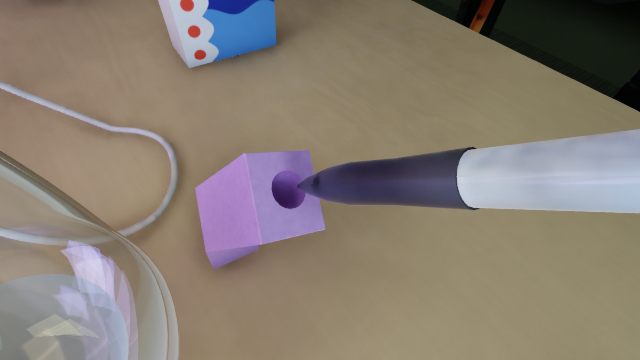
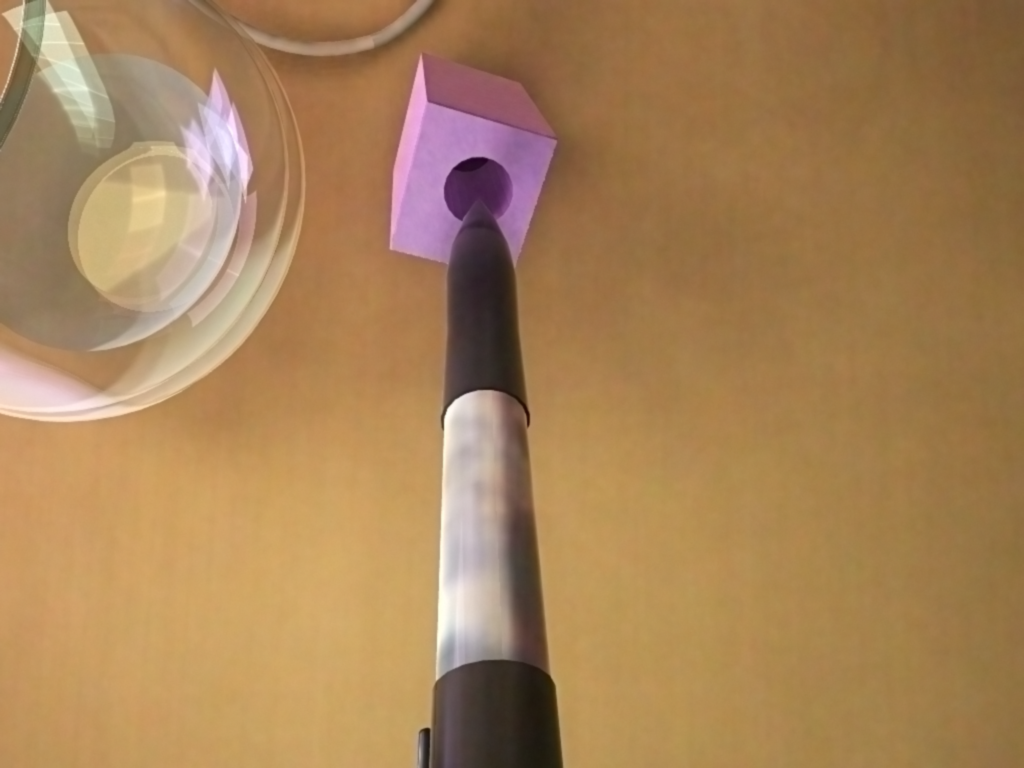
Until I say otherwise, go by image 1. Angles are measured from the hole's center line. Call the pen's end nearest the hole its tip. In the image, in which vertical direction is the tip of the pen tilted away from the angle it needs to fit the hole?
Up

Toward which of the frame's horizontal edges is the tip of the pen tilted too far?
Toward the top edge

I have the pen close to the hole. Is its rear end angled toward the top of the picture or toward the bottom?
Bottom
